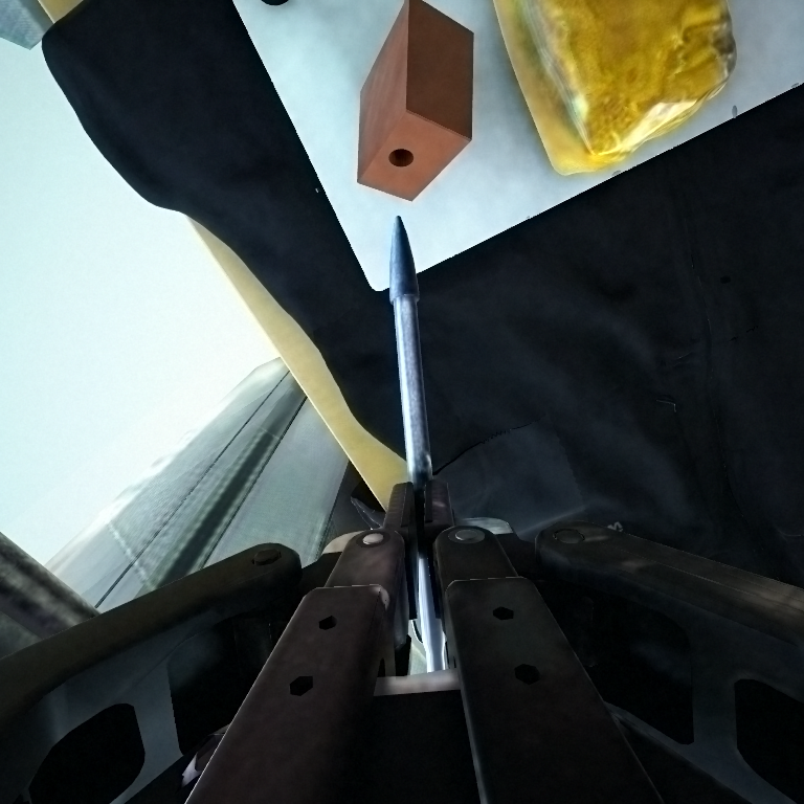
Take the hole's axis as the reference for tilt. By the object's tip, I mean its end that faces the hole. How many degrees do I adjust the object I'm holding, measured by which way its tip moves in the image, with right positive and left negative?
6.1°
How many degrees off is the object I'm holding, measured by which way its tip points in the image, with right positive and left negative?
-6.1°
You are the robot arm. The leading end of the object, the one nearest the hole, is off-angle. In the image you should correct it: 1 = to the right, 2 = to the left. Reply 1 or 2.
1
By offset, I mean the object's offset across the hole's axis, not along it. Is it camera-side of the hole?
Yes.
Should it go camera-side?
No.
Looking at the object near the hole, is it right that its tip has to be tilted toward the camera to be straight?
Yes
